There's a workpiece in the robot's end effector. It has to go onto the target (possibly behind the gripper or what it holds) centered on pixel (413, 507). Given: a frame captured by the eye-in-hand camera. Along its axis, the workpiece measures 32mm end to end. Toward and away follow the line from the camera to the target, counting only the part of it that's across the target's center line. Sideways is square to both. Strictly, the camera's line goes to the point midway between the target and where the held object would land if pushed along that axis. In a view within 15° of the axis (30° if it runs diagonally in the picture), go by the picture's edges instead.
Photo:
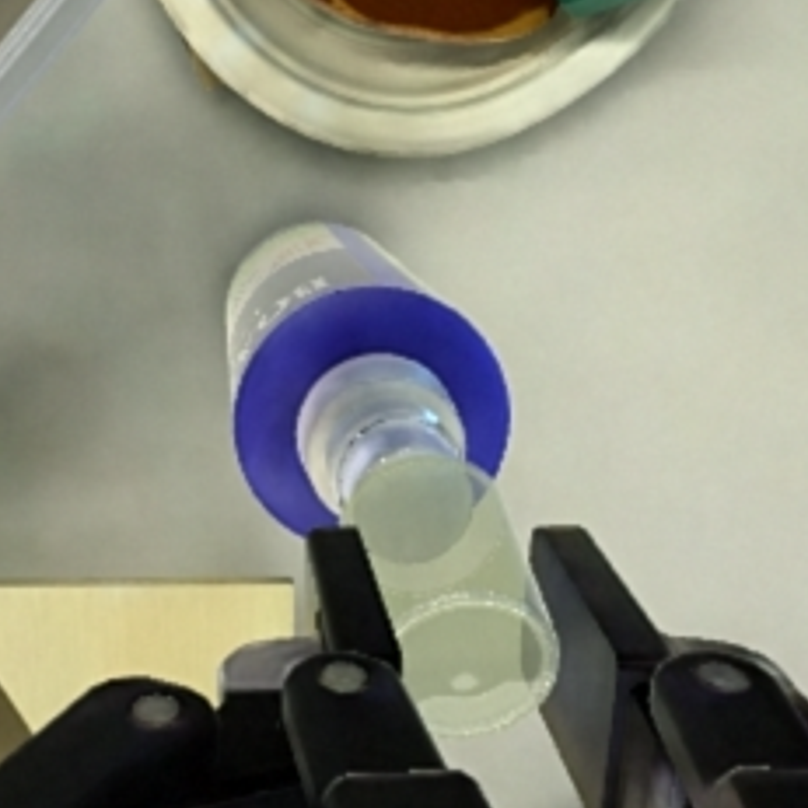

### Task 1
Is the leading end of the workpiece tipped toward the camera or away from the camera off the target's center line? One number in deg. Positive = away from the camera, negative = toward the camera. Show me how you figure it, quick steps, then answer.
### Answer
Leading end at x=422, y=527
30 mm back along its center line: x=463, y=660
If it were straight, that would be at x=463, y=608
The difference has a component of 49.4 px away from the camera
At about 7.67 px/mm, that's 49.4 / 7.67 = 6.4 mm
Its back end leans asin(6.4 / 30) = 12° that way, so its leading end points toward the camera
So: -12

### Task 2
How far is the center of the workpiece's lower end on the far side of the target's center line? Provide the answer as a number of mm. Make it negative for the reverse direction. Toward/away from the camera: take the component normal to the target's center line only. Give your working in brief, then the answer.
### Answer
Leading end at x=422, y=527, target at x=413, y=507
Gap along the axis ≈ 3.2 mm
Pushed straight on, it lands at x=418, y=520
Its miss has a component of 14.5 px away from the camera
Scale that way ≈ 6.56 px/mm
Offset = 14.5 / 6.56 = 2.2 mm
So: 2.2
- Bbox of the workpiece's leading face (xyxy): [338, 453, 507, 597]
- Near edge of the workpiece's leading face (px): x=387, y=463
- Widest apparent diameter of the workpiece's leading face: 171 px
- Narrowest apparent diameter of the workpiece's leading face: 141 px
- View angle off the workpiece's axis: 34°
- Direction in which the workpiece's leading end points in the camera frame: [0.00, -0.48, 0.88]
